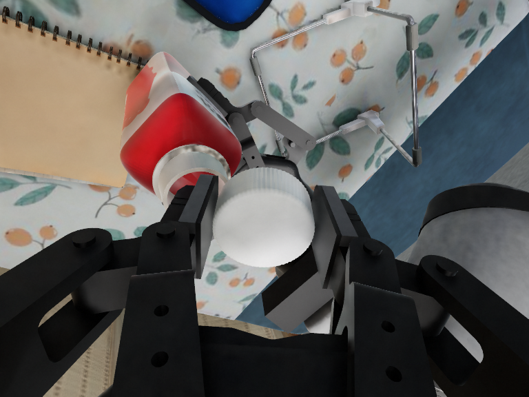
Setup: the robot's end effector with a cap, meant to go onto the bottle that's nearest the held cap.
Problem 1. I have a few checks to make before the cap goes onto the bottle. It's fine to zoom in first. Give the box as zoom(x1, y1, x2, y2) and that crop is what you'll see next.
zoom(70, 80, 320, 330)
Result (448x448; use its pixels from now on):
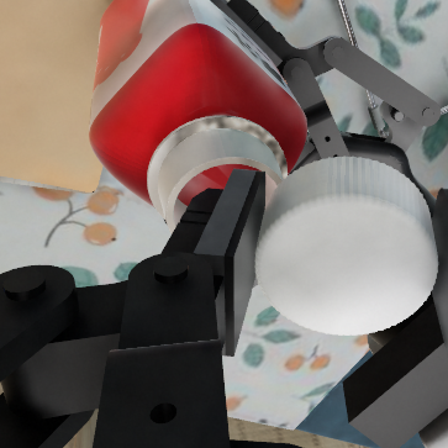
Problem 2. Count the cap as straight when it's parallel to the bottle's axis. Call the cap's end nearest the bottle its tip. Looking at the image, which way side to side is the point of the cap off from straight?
Right
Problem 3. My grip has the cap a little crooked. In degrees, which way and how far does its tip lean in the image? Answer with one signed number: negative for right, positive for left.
-19.4°
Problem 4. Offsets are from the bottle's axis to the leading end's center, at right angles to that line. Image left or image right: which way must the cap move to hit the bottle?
Image left
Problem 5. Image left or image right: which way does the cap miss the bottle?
Image right
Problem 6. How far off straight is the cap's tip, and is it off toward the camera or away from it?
7.2°, away from the camera
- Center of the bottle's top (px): (229, 211)
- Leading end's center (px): (346, 229)
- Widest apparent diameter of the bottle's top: 124 px
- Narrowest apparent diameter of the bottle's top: 100 px
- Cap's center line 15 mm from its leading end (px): (346, 269)
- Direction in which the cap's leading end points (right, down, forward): [0.01, -0.57, 0.82]
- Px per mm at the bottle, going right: 3.8
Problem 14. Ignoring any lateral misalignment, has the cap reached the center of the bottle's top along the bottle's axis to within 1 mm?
No
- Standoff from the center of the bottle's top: 24.1 mm
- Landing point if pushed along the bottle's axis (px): (317, 179)
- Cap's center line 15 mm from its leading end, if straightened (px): (369, 268)
